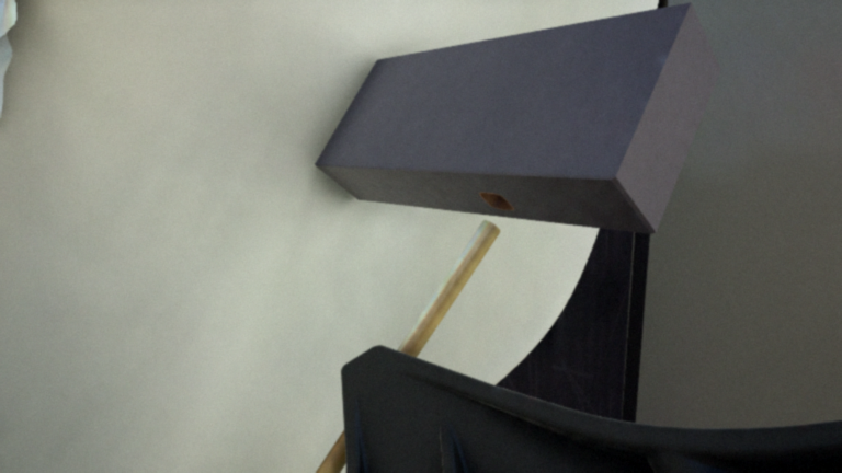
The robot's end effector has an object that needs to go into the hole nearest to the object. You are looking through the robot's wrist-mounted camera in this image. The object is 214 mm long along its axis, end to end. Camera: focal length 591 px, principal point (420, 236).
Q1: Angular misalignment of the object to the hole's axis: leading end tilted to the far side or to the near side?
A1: Near side

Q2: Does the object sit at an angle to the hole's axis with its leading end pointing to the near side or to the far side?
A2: Near side

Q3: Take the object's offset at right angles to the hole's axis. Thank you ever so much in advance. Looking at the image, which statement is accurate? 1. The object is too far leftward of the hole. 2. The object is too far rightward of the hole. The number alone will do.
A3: 2
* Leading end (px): (492, 225)
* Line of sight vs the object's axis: 76°
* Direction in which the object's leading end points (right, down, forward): [0.56, -0.81, 0.16]

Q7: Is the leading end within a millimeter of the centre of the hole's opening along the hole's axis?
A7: No
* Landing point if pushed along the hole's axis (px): (501, 206)
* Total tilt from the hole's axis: 9°
